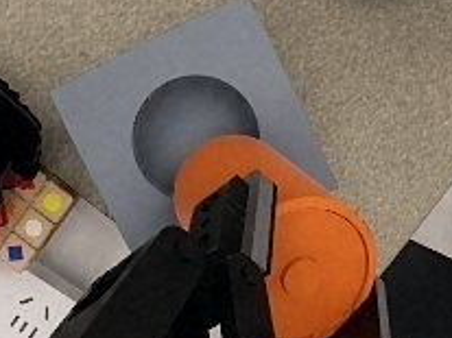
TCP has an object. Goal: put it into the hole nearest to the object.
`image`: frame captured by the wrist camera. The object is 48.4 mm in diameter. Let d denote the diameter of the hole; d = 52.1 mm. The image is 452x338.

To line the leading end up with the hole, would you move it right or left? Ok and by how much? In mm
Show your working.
Leading end at [232, 192], hole at [196, 138]
Gap along the axis ≈ 6.1 mm
Pushed straight in, it lands at [230, 191]
Its miss has a component of 34.1 px right
Scale that way ≈ 2.42 px/mm
Offset = 34.1 / 2.42 = 14.1 mm
So: Left, 14.1 mm

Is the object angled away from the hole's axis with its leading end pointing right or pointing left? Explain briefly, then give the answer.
Leading end at [232, 192]
50 mm back along its center line: [269, 238]
If it were straight, that would be at [249, 210]
The difference has a component of 21.5 px right
At about 3.02 px/mm, that's 21.5 / 3.02 = 7.1 mm
Its back end leans asin(7.1 / 50) = 8° that way, so its leading end points left
So: Left

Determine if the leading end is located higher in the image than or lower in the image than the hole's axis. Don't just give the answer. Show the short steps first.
Leading end at [232, 192], hole at [196, 138]
Gap along the axis ≈ 6.1 mm
Pushed straight in, it lands at [230, 191]
Its miss has a component of 52.8 px toward the bottom of the picture
Scale that way ≈ 2.41 px/mm
Offset = 52.8 / 2.41 = 21.9 mm
So: Lower

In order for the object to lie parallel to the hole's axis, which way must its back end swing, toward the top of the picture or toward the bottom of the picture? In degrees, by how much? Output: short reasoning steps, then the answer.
Leading end at [232, 192]
50 mm back along its center line: [269, 238]
If it were straight, that would be at [249, 210]
The difference has a component of 29.5 px toward the bottom of the picture
At about 3.01 px/mm, that's 29.5 / 3.01 = 9.8 mm
Its back end leans asin(9.8 / 50) = 11° that way, so its leading end points toward the top of the picture
So: Up, 11°
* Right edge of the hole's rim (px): [259, 138]
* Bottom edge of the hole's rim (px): [196, 202]
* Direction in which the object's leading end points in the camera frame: [-0.28, -0.36, 0.89]
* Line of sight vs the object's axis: 23°
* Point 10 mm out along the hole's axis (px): [197, 139]
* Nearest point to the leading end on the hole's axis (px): [196, 139]
